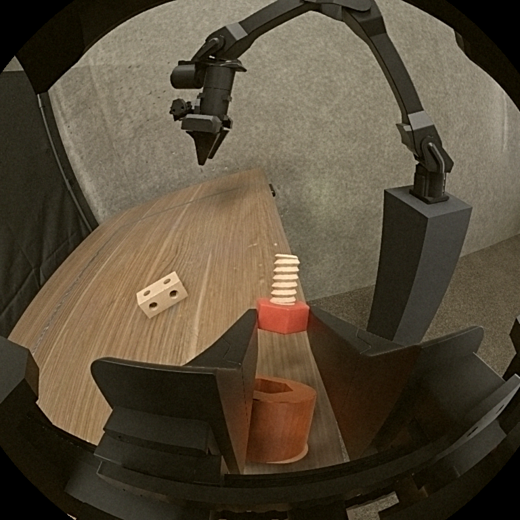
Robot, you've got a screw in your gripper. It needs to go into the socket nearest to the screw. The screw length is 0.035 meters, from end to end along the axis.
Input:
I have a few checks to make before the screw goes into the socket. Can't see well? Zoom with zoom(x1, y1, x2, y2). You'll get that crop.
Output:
zoom(170, 220, 410, 460)
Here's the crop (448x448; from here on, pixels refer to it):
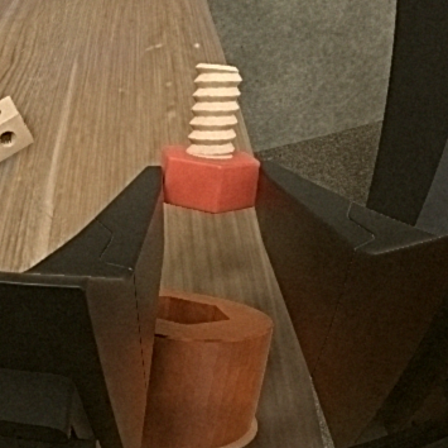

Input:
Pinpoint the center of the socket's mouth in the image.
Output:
(176, 308)

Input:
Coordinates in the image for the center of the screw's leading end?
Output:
(204, 198)

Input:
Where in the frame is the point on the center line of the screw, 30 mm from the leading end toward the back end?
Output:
(217, 86)

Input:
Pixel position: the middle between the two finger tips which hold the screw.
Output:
(200, 182)

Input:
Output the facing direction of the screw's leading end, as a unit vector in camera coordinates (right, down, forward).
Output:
[-0.10, 0.99, -0.01]

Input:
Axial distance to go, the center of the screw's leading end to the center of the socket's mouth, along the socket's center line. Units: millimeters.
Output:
34 mm

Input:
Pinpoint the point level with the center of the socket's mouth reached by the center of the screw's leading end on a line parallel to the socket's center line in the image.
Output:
(185, 319)

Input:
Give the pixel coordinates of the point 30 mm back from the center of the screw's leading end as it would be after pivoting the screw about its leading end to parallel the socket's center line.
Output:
(218, 91)

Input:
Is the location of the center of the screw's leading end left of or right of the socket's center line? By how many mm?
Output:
Right, 3 mm

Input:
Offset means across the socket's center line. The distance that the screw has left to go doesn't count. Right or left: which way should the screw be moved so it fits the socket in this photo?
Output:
left

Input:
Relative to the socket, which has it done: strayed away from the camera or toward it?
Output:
toward

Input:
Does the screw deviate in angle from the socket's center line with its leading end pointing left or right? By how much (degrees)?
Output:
Right, 1 degree

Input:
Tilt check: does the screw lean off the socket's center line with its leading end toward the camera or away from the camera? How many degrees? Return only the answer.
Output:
Away, 18 degrees

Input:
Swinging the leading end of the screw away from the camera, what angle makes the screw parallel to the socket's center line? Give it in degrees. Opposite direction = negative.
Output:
-18
